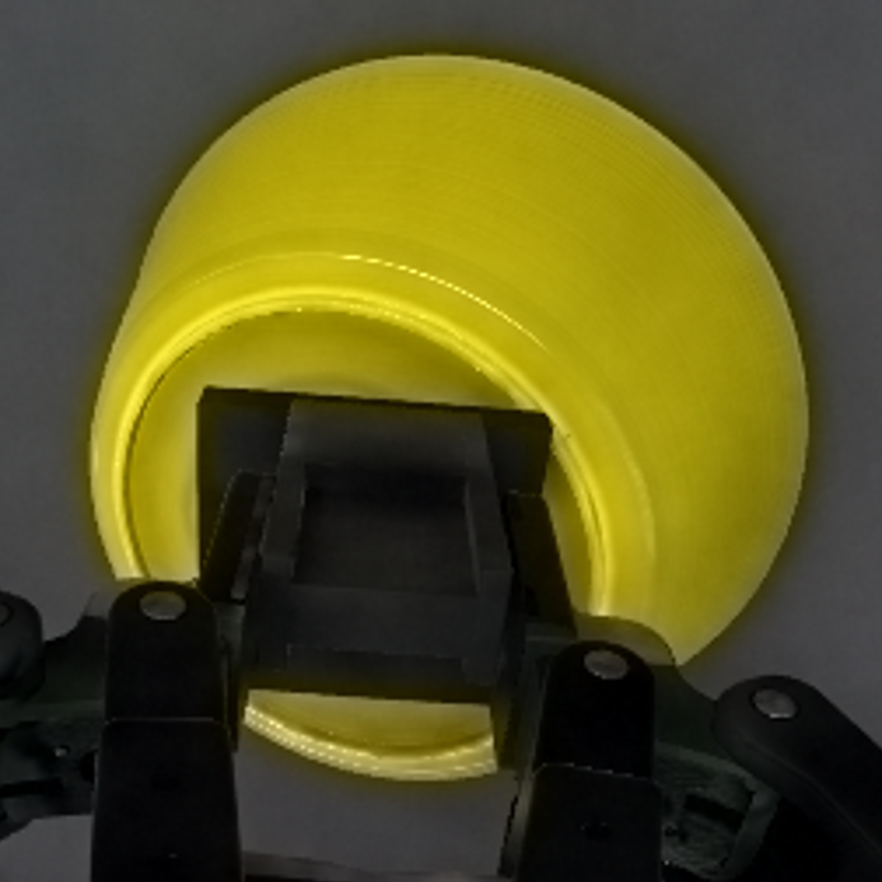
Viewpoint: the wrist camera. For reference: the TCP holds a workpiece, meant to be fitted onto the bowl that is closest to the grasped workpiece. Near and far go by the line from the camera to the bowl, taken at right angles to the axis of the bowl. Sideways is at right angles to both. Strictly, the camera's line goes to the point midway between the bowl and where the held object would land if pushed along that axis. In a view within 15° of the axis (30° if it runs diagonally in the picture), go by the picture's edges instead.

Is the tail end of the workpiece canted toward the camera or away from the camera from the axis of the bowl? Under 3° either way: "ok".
Toward
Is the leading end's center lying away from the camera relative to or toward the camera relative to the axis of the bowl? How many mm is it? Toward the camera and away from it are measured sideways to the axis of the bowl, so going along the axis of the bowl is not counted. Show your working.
Leading end at (362, 554), bowl at (344, 548)
Gap along the axis ≈ 15.7 mm
Pushed straight on, it lands at (392, 515)
Its miss has a component of 55.1 px toward the camera
Scale that way ≈ 4.19 px/mm
Offset = 55.1 / 4.19 = 13.2 mm
So: Toward, 13.2 mm
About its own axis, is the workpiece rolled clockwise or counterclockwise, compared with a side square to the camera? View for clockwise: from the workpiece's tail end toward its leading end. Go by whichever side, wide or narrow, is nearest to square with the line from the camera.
Clockwise
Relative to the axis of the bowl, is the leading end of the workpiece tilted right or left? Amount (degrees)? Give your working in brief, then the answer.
Leading end at (362, 554)
50 mm back along its center line: (356, 732)
If it were straight, that would be at (239, 721)
The difference has a component of 98.0 px right
At about 7.03 px/mm, that's 98.0 / 7.03 = 13.9 mm
Its tail end leans asin(13.9 / 50) = 16° that way, so its leading end points left
So: Left, 16°
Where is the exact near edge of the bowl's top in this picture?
(513, 319)
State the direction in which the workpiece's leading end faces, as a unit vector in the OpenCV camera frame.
[0.02, -0.42, 0.91]
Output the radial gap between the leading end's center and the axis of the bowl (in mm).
13.6 mm
